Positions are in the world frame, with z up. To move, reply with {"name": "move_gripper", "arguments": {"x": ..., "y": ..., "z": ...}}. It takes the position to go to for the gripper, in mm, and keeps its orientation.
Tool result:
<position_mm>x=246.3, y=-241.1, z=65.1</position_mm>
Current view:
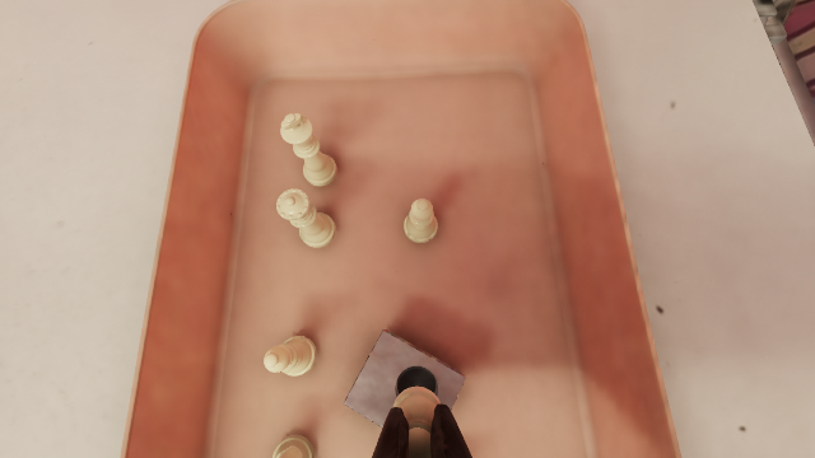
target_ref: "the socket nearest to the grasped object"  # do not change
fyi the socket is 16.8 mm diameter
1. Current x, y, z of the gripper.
x=246.3, y=-241.1, z=65.1
